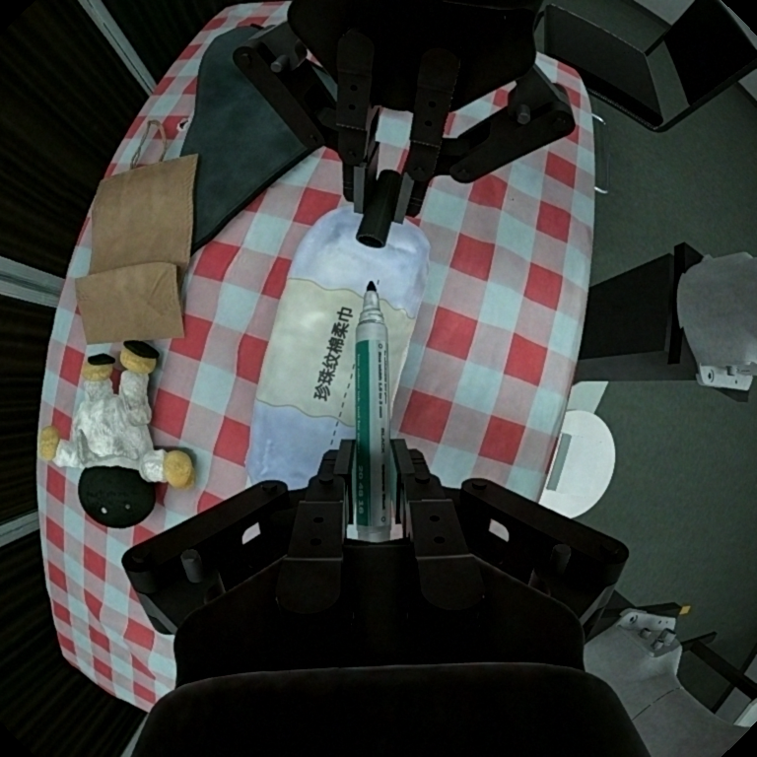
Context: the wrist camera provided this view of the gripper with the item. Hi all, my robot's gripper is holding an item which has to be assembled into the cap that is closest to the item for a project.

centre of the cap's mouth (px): (370, 241)
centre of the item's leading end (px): (371, 281)
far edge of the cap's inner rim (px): (369, 245)
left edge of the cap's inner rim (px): (358, 238)
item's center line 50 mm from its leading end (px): (372, 374)
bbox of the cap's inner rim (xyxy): [358, 236, 382, 247]
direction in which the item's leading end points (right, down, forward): [-0.02, -0.97, 0.25]
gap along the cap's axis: 19.5 mm
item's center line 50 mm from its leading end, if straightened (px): (344, 374)
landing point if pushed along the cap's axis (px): (381, 247)
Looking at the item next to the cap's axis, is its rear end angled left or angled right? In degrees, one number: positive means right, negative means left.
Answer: +14.0
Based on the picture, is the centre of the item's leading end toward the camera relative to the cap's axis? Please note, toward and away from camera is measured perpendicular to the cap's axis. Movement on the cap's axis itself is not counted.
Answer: no
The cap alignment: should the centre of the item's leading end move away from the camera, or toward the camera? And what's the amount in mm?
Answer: toward, 4.1 mm
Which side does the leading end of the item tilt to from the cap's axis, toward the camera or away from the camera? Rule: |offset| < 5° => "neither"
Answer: away
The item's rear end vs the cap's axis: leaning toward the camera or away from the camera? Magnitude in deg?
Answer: toward, 15.7°
